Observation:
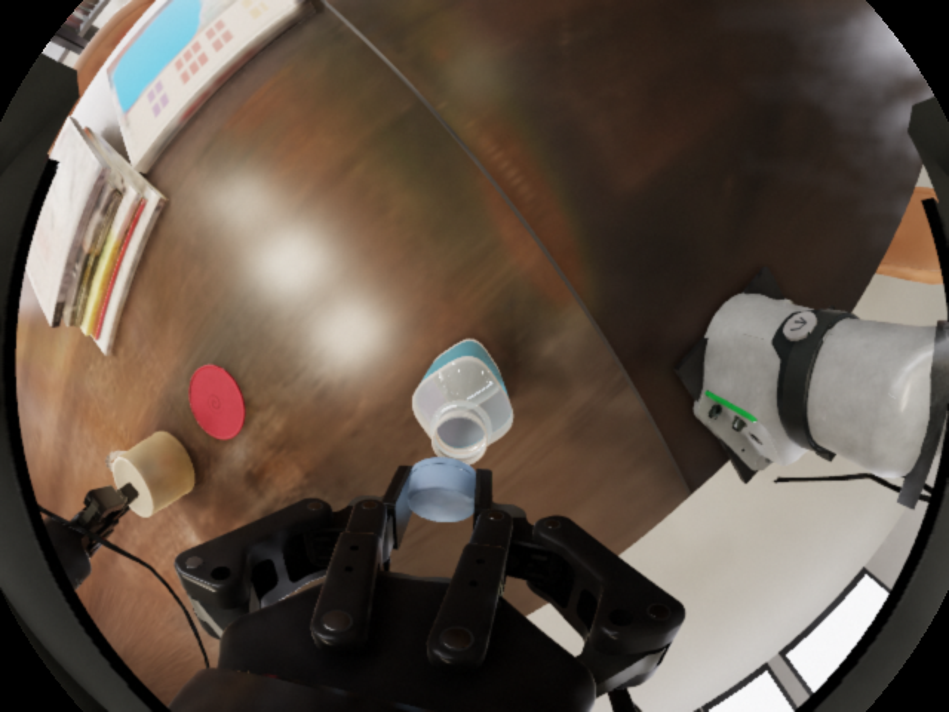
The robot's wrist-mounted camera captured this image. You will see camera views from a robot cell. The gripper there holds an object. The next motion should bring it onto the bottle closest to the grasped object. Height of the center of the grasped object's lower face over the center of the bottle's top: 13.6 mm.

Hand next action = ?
Tilt the object's rear end 25° to the near side, pivoting on its leading end. Shift the object 4.8 mm right and 12.7 mm to the near side. Then slide it straight on.
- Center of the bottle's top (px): (459, 442)
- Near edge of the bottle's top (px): (463, 416)
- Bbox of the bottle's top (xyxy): [431, 415, 487, 467]
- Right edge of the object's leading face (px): (478, 481)
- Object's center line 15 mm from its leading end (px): (441, 505)
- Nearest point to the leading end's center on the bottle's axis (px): (458, 454)
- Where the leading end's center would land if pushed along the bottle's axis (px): (446, 464)
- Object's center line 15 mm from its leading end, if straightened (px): (441, 494)
